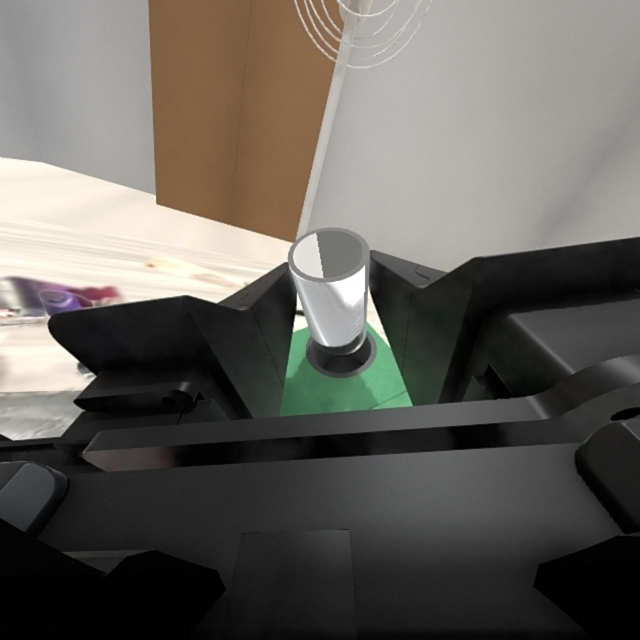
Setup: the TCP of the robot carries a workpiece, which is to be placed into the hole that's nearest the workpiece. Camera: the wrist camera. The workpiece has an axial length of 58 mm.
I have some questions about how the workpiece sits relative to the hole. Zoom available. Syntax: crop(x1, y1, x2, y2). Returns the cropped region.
crop(240, 190, 500, 450)
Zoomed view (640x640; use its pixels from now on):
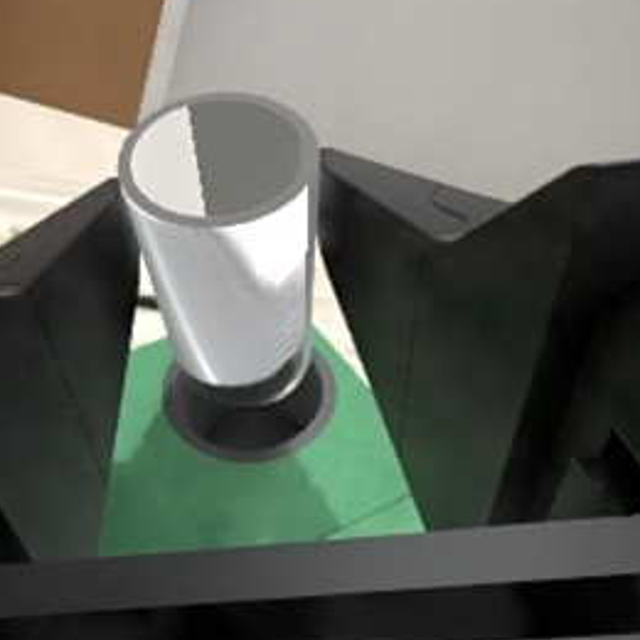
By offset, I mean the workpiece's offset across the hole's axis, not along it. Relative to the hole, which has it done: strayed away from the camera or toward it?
away
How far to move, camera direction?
3.0 mm toward the camera.
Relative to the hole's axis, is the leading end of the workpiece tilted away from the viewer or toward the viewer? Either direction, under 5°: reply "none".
away
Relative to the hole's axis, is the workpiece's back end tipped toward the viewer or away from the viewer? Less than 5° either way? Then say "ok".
toward
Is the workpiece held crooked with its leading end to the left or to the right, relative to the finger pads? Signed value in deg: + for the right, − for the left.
0
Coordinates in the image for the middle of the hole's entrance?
(246, 386)
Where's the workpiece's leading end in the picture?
(240, 346)
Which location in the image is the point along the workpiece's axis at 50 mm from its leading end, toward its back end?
(219, 189)
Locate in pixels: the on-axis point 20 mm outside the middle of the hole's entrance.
(238, 329)
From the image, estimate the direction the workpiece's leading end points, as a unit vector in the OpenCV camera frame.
[0.14, 0.59, 0.80]
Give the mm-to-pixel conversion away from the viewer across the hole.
3.0
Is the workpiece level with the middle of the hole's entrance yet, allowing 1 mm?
no
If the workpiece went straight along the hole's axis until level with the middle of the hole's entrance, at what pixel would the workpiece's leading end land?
(244, 377)
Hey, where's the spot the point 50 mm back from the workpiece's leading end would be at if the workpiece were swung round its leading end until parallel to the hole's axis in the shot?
(215, 158)
